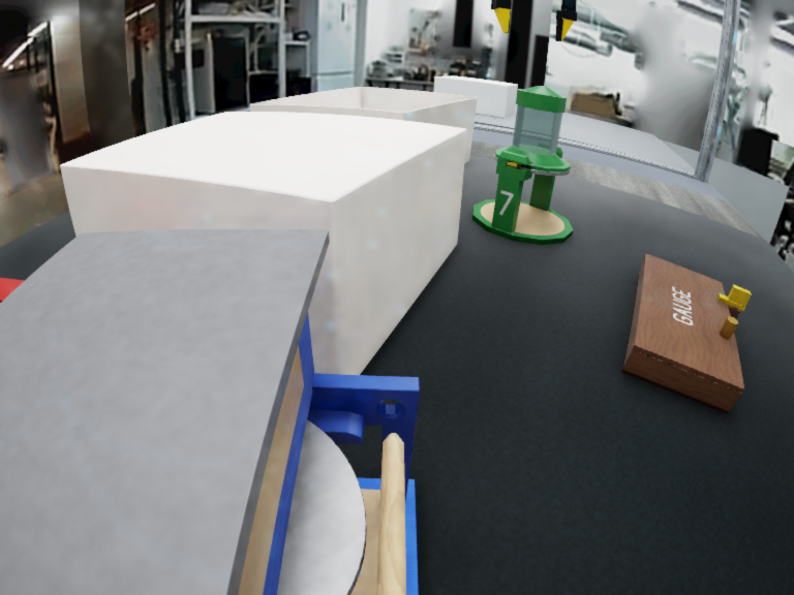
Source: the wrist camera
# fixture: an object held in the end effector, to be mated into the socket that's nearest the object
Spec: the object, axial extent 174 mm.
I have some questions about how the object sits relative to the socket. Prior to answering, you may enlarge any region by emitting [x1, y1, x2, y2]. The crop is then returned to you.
[330, 370, 490, 530]
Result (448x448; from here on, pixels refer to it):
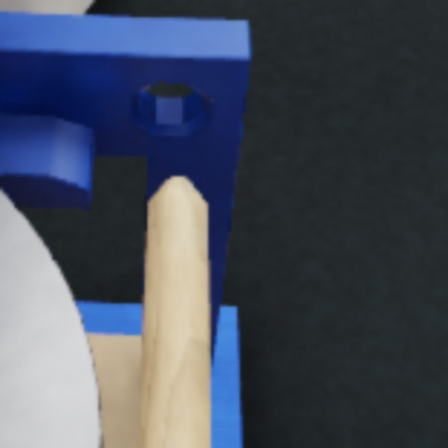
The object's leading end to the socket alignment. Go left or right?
left
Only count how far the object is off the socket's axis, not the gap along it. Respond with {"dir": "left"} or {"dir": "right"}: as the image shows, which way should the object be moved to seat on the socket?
{"dir": "left"}
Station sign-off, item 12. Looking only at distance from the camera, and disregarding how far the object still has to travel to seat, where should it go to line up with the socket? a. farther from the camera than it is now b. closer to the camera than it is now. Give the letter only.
b
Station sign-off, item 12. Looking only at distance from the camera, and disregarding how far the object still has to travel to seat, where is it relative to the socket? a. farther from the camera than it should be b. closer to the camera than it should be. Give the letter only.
a
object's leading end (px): [177, 184]
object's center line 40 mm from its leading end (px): [174, 406]
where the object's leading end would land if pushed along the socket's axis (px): [178, 122]
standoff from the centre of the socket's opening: 11.5 mm
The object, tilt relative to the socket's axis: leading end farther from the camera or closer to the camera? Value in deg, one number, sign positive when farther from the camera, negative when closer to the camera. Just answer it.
+12.4
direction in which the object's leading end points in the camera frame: [0.00, -0.37, 0.93]
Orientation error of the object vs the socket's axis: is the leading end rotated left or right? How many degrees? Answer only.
right, 0.5°
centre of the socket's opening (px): [170, 109]
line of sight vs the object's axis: 40.9°
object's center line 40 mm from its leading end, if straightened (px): [176, 442]
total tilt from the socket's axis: 12.4°
